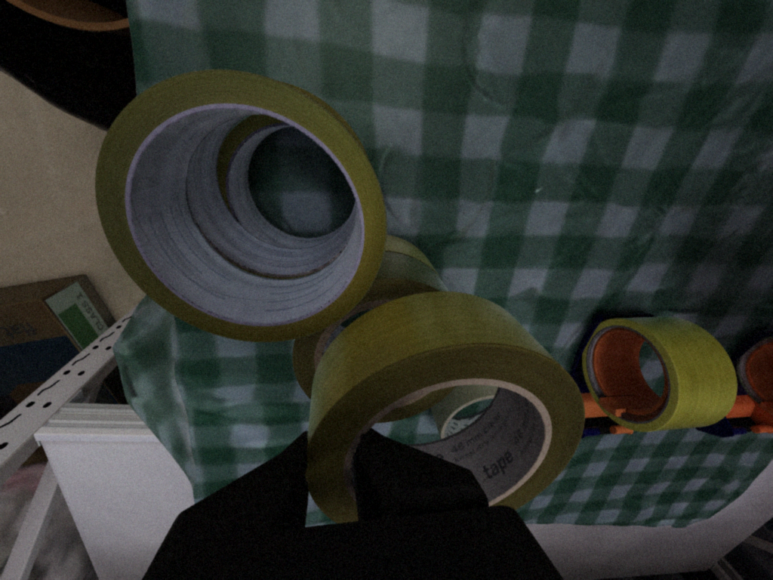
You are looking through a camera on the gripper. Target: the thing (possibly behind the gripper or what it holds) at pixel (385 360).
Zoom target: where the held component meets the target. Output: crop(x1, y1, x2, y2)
crop(140, 110, 610, 580)
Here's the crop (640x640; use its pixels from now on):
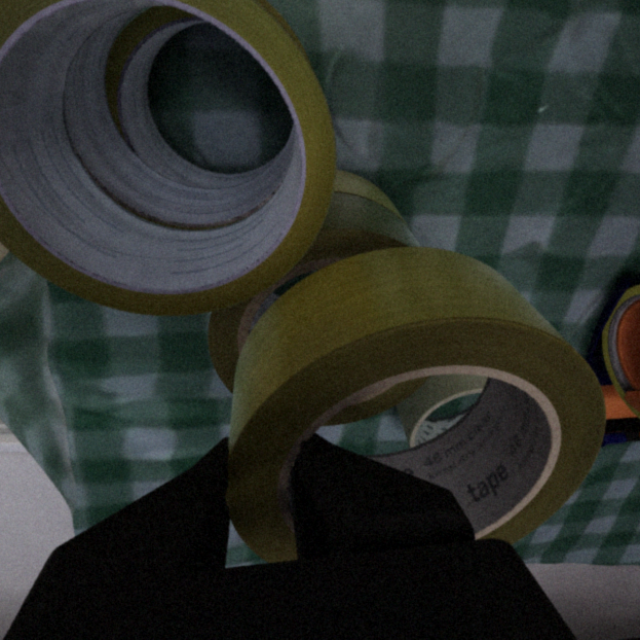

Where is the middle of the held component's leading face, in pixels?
(389, 381)

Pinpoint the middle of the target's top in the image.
(334, 340)

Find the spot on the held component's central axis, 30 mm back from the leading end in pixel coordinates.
(413, 450)

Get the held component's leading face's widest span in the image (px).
306 px

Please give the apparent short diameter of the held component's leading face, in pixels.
226 px

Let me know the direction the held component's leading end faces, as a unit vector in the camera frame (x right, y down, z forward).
[-0.14, -0.44, 0.89]

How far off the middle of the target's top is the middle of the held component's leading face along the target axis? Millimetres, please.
33 mm

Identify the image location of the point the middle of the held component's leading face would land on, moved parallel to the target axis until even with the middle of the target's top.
(372, 327)

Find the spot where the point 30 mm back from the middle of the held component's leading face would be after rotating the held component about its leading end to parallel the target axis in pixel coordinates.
(411, 451)

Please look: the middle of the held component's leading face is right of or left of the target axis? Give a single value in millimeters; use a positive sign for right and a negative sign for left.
18

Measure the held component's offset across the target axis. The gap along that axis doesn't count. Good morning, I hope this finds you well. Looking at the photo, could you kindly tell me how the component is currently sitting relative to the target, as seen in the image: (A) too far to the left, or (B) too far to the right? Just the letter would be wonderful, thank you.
B

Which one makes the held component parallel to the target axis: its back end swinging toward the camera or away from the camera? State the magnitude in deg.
Away, 0.5°

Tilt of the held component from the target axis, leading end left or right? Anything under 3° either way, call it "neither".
neither

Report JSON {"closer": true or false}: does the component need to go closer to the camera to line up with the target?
{"closer": false}
